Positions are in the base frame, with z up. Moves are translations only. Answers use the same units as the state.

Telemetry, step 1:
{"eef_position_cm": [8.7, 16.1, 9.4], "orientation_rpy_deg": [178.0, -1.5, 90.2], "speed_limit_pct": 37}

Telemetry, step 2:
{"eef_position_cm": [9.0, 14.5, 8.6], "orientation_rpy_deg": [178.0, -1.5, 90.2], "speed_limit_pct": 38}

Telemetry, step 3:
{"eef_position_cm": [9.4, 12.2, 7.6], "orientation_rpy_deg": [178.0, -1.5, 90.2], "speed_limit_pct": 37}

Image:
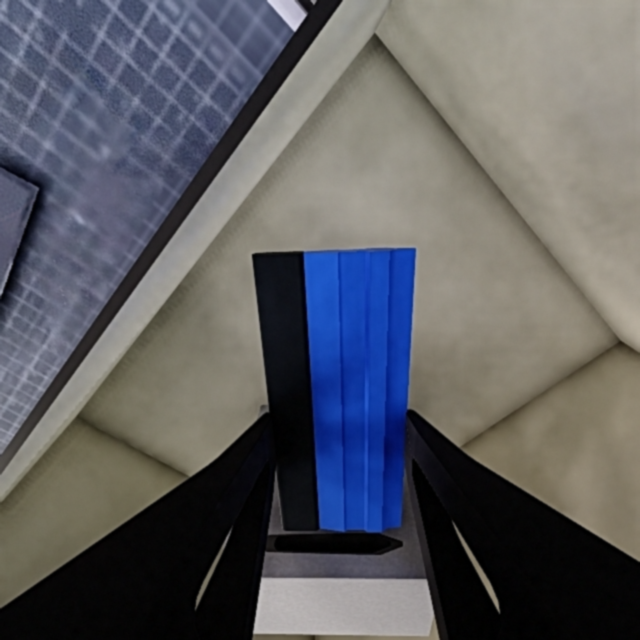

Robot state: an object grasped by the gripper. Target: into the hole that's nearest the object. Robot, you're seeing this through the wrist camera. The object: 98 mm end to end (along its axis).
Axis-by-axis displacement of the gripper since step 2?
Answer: [0.4, -2.3, -1.0]
